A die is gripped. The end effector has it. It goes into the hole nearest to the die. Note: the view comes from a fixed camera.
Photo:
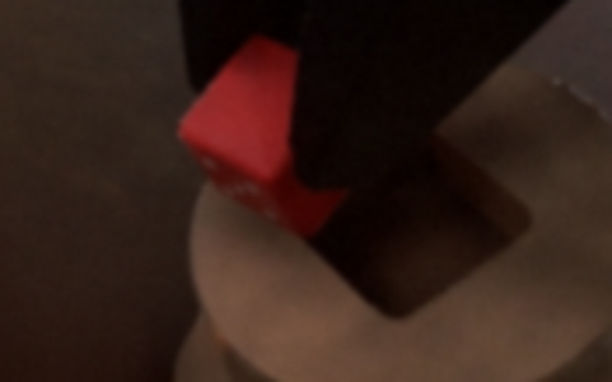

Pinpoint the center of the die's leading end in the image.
x=301, y=169
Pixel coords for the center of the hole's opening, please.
x=407, y=218
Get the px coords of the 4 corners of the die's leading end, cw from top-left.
x=292, y=96, x=391, y=145, x=310, y=248, x=215, y=192
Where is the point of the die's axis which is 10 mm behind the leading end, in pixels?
x=271, y=122
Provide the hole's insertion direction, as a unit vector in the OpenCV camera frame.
[0.33, 0.57, 0.75]
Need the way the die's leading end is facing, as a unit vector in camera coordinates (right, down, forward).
[0.47, 0.44, 0.77]
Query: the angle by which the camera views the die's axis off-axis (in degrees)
35.0°
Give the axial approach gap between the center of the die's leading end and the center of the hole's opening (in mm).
1.7 mm
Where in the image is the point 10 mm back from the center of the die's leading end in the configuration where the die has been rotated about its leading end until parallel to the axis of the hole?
x=285, y=110
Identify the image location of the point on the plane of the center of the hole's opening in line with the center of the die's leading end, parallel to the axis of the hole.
x=303, y=179
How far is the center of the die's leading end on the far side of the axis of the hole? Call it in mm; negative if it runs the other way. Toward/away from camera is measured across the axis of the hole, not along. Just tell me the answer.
8.4
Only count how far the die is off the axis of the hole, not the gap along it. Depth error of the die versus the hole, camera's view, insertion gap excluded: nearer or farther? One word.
farther
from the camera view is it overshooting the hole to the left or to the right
to the left
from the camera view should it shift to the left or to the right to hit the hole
to the right
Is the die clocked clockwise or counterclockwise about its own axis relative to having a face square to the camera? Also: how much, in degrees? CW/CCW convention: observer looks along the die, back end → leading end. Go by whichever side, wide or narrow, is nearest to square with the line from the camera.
Counterclockwise, 24.8°
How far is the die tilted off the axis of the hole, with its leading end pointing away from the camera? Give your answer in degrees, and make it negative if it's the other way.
6.4
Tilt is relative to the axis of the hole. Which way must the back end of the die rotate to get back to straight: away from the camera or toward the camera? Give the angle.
Away from the camera, 6.4°
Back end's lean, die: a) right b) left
b
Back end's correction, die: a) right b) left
a
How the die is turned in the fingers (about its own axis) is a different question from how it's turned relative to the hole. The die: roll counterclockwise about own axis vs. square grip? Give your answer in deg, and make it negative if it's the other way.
10.8
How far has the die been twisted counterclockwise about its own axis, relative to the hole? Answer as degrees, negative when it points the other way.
12.3
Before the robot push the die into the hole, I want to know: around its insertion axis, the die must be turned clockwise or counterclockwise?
Clockwise
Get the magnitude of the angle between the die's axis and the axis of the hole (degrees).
11.1°
